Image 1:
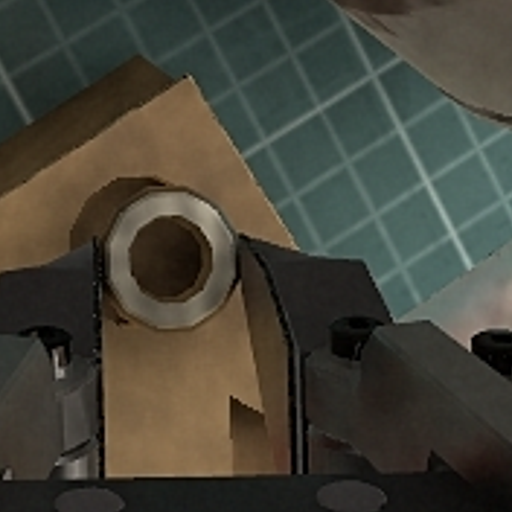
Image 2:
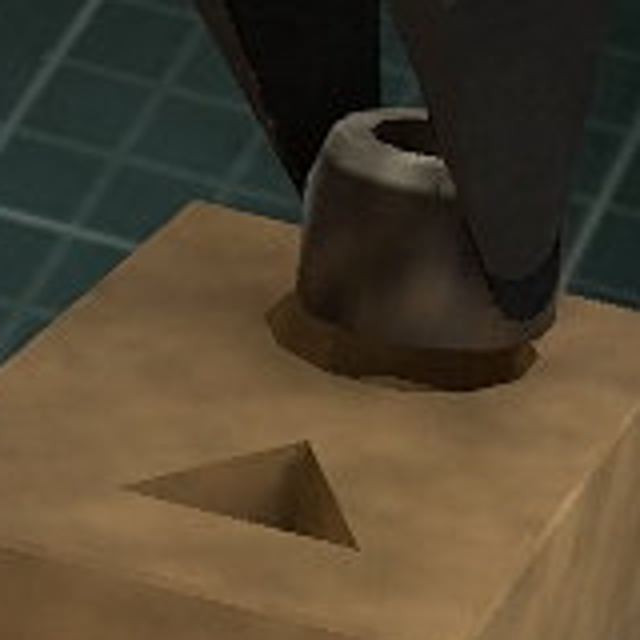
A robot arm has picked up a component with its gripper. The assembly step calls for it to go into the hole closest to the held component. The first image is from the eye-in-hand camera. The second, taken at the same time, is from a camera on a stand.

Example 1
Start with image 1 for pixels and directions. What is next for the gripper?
Tilt the component's tail end 5° to the right, pivoting on its leading end. Shift the component 3.0 mm to the left and 0.9 mm toward the top of the picture. Then slide it straight in.
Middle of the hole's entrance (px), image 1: (141, 251)
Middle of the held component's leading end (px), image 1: (166, 259)
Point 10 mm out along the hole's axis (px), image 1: (149, 253)
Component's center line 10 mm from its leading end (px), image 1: (169, 259)
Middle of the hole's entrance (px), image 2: (402, 336)
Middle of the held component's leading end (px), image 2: (425, 308)
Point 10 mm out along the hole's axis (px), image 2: (421, 212)
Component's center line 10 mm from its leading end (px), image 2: (440, 178)
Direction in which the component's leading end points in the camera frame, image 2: [-0.16, 0.94, 0.31]
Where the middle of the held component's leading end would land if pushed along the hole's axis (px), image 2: (418, 353)
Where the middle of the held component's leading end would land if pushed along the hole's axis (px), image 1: (162, 258)
